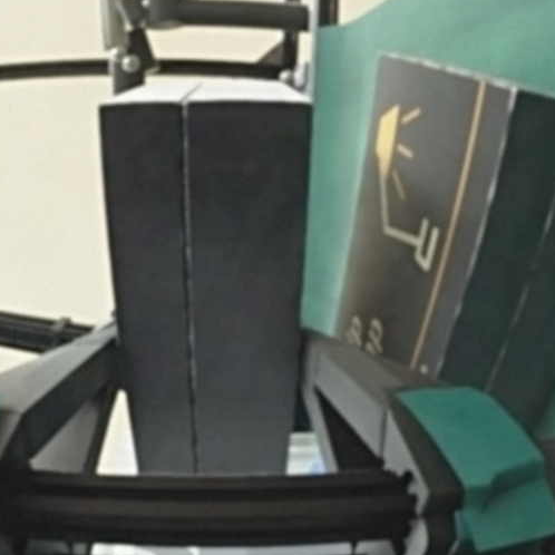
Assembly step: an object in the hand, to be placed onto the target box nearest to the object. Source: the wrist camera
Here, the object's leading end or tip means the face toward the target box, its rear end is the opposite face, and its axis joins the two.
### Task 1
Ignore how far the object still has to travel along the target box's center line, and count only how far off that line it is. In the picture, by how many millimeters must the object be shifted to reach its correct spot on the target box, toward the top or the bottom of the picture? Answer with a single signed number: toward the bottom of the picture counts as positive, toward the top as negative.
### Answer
-7 mm
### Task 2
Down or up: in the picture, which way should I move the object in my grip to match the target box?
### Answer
up
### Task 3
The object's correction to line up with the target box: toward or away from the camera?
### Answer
Toward
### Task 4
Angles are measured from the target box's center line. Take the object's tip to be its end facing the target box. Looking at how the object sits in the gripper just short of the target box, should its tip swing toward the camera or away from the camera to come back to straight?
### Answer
Its tip should swing 6° away from the camera.
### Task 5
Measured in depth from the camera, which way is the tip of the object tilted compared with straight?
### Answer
Toward the camera
